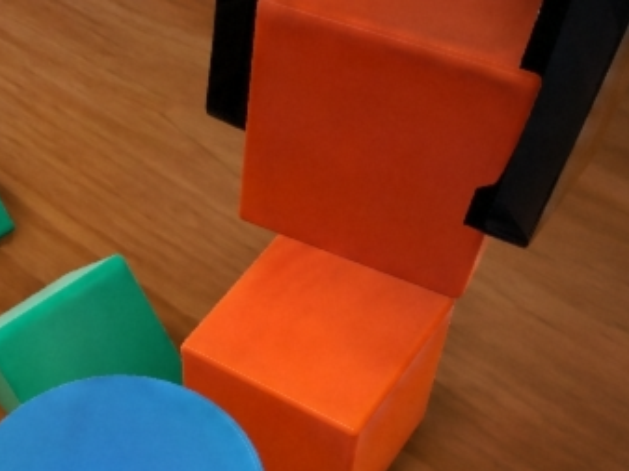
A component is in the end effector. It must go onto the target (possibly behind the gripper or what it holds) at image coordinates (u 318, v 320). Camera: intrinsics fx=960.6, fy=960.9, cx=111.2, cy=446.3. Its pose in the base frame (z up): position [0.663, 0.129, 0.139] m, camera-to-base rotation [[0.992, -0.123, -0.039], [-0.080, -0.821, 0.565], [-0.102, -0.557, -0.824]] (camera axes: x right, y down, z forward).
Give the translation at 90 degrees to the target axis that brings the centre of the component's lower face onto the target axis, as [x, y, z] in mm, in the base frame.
[-7.7, -1.6, 0.0]

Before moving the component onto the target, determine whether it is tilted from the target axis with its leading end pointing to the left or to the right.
Left

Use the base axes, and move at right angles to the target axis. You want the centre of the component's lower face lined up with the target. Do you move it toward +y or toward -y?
-y

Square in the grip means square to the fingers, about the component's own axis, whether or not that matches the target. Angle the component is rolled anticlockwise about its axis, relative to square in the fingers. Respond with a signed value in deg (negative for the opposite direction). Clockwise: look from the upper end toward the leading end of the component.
5

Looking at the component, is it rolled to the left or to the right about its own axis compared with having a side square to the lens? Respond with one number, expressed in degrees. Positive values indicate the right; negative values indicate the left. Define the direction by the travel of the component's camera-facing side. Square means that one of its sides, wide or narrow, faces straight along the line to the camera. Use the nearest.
-12

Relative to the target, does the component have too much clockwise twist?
No.

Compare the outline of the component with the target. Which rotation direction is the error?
Counterclockwise

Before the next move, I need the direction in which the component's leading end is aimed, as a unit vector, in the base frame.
[-0.06, 0.02, -1.00]

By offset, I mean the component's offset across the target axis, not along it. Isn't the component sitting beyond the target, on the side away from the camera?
Yes

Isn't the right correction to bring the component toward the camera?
Yes

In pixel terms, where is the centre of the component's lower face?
[389, 186]

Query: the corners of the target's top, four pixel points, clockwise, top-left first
[285, 222], [460, 295], [357, 436], [177, 345]

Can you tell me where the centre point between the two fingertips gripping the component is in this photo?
[393, 144]

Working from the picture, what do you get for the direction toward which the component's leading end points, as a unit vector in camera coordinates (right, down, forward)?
[0.04, 0.55, 0.84]

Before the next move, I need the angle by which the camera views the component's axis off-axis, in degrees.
49 degrees

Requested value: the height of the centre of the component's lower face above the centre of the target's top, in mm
22.3 mm

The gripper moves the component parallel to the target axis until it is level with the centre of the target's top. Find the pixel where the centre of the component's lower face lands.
[368, 305]

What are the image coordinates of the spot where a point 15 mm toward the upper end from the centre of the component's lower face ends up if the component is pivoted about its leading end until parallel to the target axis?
[407, 84]

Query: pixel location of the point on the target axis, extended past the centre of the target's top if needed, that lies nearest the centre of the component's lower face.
[331, 203]
